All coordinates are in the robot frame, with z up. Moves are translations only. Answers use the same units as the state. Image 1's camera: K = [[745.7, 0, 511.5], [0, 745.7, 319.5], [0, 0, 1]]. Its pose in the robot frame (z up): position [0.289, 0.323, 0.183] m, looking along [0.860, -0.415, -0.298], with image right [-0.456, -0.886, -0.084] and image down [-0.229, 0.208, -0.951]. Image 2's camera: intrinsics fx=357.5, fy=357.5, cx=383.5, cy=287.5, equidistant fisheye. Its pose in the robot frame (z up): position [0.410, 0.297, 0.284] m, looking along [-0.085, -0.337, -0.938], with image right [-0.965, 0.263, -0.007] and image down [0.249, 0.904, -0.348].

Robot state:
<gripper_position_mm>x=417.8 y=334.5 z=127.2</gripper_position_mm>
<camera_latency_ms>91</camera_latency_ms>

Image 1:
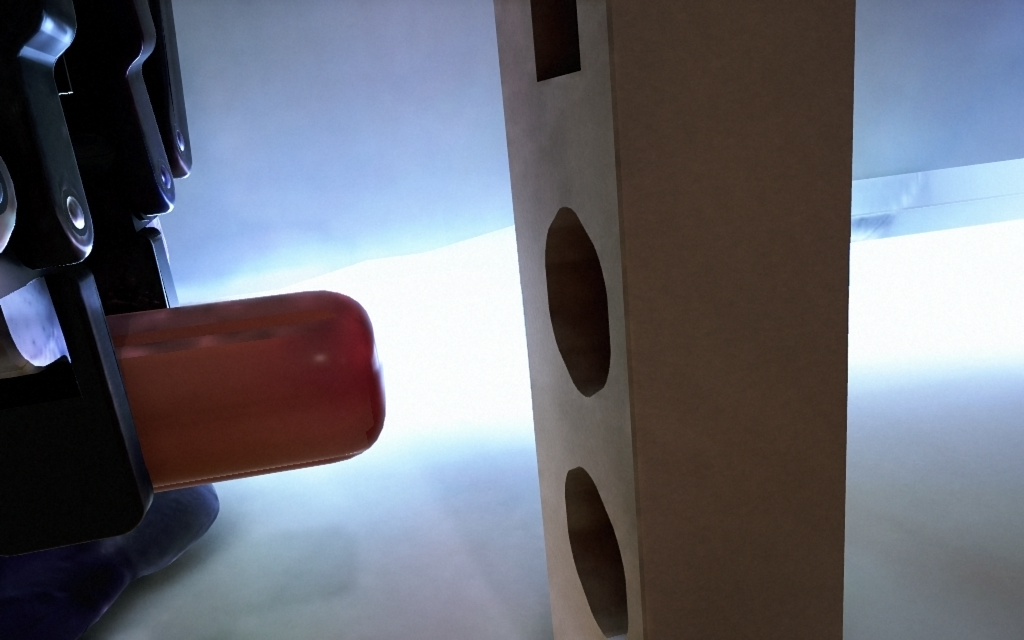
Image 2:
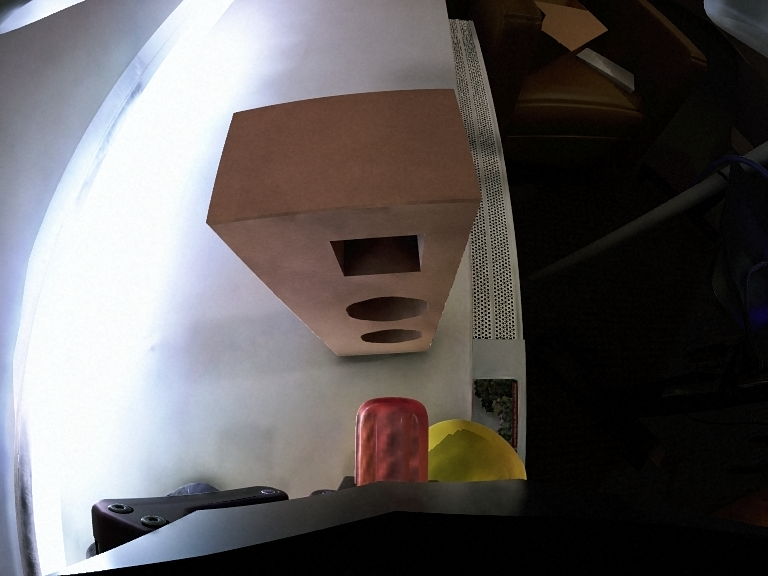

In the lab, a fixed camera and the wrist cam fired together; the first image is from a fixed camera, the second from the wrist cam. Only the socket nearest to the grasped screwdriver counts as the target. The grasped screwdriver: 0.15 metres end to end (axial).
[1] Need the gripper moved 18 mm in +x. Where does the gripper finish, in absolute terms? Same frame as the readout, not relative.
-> x=435.8 y=334.5 z=127.2
